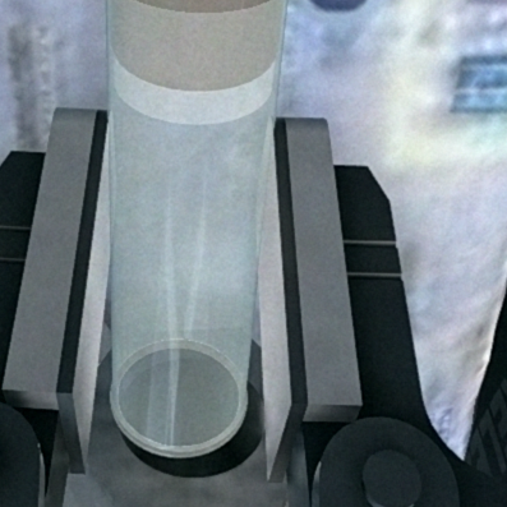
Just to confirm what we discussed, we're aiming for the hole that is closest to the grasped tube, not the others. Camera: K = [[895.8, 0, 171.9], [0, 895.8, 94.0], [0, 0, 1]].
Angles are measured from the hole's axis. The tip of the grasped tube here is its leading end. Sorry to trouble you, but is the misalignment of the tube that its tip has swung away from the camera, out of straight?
Yes
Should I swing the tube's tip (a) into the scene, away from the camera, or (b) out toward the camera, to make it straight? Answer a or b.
b
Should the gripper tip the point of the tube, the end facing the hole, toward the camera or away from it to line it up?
Toward the camera
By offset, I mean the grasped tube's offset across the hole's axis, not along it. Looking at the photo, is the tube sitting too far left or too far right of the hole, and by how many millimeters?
Too far left, 2 mm
